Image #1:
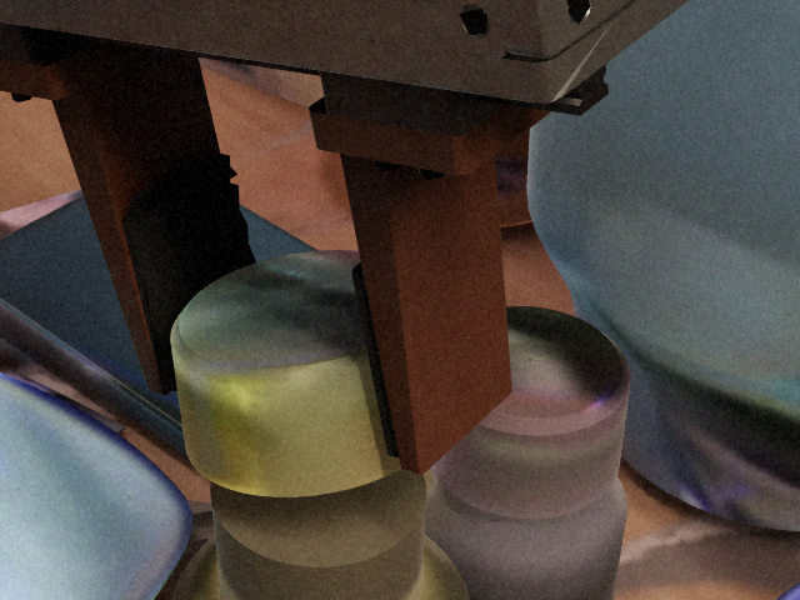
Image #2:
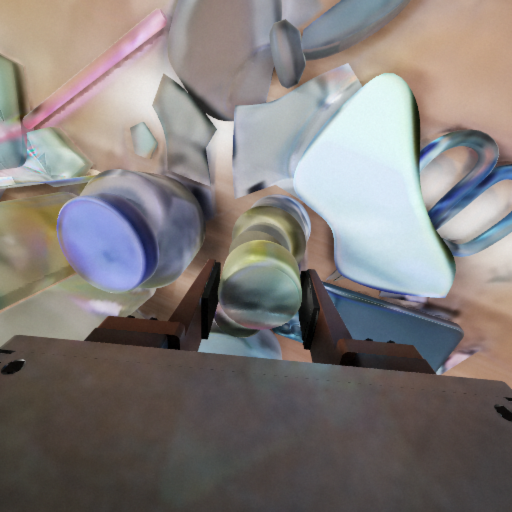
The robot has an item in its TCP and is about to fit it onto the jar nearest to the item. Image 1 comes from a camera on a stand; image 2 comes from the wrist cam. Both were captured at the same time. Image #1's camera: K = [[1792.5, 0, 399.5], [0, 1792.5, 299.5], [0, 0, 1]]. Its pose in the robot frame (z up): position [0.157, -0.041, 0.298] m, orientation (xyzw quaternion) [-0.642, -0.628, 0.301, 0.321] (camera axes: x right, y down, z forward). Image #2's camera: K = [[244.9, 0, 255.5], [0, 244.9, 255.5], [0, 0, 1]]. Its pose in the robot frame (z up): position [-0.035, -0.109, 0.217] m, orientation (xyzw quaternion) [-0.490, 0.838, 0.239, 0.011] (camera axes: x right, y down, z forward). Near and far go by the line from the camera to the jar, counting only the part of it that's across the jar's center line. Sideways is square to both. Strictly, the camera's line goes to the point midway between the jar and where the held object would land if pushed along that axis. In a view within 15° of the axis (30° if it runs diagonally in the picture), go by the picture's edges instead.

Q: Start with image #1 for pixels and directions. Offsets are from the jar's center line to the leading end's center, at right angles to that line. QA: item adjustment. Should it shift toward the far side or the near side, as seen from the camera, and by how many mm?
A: Near side, 8.5 mm
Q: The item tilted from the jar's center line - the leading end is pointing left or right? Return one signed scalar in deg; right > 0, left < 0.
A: +7
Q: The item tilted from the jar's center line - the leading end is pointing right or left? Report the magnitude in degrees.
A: right, 7°
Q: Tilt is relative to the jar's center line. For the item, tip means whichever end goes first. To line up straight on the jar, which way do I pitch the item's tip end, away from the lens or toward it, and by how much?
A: Away from the lens, 12°
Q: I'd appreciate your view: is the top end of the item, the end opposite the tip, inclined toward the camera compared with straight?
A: No
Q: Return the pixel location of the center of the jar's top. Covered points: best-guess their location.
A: (319, 486)
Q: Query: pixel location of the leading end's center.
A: (318, 420)
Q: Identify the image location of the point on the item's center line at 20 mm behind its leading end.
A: (303, 320)
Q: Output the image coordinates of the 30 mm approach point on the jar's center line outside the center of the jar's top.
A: (317, 354)
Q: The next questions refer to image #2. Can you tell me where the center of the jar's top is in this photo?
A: (256, 259)
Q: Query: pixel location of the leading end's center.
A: (261, 275)
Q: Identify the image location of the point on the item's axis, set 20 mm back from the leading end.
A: (260, 296)
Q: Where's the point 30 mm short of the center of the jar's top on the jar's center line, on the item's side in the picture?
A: (242, 282)
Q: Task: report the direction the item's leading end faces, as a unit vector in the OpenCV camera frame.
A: [0.05, -0.49, 0.87]
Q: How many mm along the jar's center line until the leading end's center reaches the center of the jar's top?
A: 7.8 mm
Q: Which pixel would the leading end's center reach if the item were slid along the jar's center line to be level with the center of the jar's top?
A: (263, 270)
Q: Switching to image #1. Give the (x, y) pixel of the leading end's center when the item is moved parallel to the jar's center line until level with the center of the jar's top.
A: (318, 453)
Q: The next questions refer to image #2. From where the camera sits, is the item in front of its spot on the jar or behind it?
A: behind
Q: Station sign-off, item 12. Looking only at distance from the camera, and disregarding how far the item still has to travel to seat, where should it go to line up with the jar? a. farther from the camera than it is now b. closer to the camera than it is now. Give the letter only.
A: b
